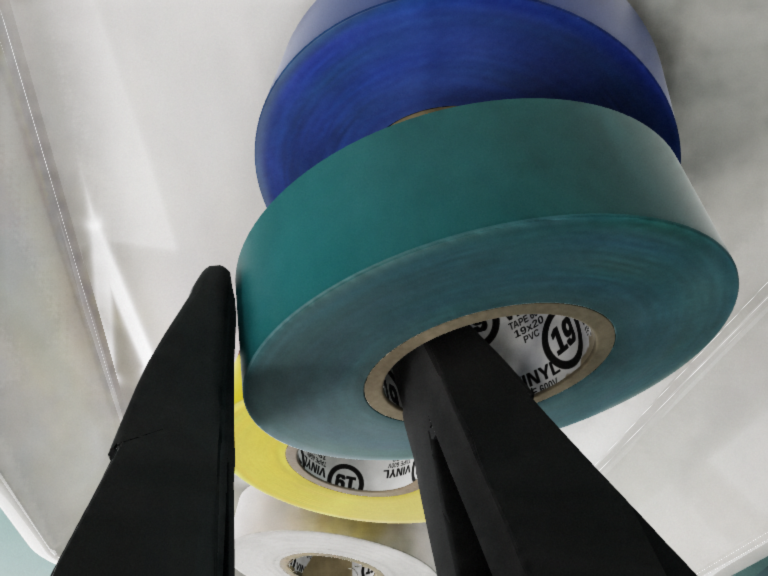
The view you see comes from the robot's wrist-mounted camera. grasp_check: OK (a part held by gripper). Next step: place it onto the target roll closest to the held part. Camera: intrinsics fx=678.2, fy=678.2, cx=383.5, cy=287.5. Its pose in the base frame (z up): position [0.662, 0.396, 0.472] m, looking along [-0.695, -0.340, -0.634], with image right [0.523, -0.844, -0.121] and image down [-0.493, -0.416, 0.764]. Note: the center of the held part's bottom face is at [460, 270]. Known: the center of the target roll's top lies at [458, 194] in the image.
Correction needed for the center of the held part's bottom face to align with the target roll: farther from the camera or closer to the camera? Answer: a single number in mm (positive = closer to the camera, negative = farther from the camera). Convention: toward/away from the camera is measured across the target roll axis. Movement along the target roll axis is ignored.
-1

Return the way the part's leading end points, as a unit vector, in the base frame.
[-0.05, 0.31, -0.95]

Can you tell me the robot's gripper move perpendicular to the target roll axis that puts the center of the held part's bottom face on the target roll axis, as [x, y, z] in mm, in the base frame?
[-1.3, 0.7, 0.0]

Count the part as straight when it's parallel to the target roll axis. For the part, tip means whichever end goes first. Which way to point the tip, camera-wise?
Away from the camera.

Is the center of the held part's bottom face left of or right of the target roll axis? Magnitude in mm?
Right, 1 mm

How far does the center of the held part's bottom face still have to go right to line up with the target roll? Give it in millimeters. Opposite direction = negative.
-1

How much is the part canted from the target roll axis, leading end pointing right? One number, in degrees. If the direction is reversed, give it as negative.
-16

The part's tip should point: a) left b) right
b

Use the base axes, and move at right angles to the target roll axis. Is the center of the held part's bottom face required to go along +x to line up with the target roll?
No

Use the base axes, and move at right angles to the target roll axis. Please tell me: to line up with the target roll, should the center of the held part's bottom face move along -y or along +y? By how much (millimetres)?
+y, 1 mm

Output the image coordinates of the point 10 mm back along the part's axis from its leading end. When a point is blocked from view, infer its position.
[475, 322]

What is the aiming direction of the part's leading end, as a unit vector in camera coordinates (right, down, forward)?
[-0.17, -0.83, 0.53]

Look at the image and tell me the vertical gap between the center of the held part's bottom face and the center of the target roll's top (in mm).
19 mm

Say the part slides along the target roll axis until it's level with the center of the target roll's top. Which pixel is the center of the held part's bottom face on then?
[465, 192]
